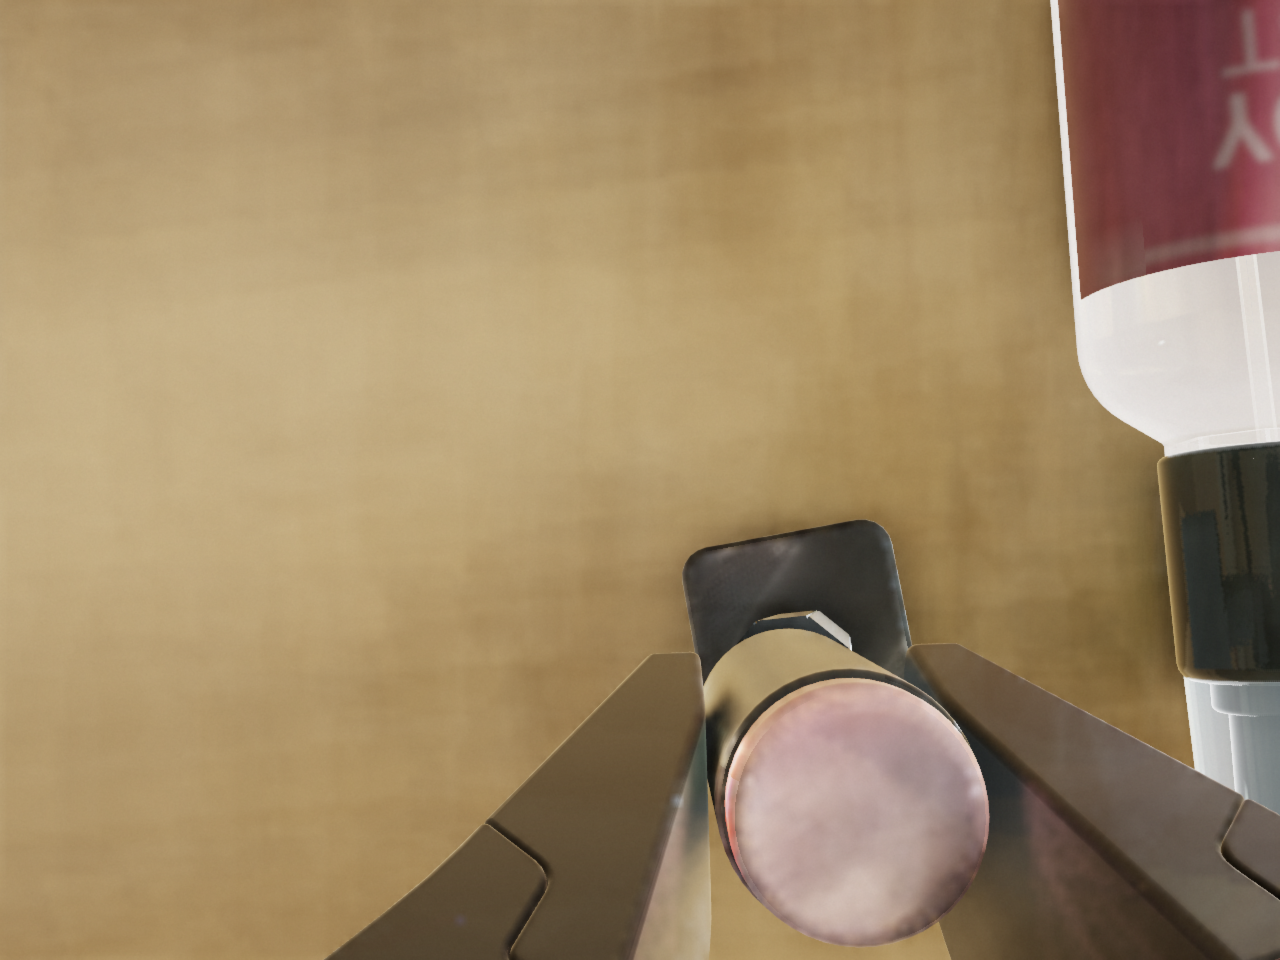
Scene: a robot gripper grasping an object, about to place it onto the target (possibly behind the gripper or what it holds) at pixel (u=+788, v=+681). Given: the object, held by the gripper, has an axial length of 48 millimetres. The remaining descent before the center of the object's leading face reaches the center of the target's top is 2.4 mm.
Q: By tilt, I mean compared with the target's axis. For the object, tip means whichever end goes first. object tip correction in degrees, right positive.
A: 8
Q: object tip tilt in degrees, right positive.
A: -8
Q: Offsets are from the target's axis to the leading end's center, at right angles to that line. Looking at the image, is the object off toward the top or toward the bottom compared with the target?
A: It's off toward the bottom of the image.
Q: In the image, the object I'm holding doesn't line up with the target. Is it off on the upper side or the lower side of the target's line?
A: lower
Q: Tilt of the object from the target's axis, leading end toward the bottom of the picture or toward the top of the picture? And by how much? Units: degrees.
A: up, 1 degree
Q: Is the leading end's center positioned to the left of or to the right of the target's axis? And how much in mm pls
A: right, 0.1 mm
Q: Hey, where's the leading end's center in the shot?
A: [789, 721]
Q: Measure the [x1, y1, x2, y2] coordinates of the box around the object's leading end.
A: [697, 629, 880, 814]
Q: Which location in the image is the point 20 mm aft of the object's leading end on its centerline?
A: [811, 751]
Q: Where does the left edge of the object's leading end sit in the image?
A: [696, 721]
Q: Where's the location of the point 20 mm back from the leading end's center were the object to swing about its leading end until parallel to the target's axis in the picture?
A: [777, 745]
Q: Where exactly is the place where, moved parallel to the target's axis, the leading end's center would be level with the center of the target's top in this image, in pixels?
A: [790, 718]
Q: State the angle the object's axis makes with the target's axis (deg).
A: 8 degrees
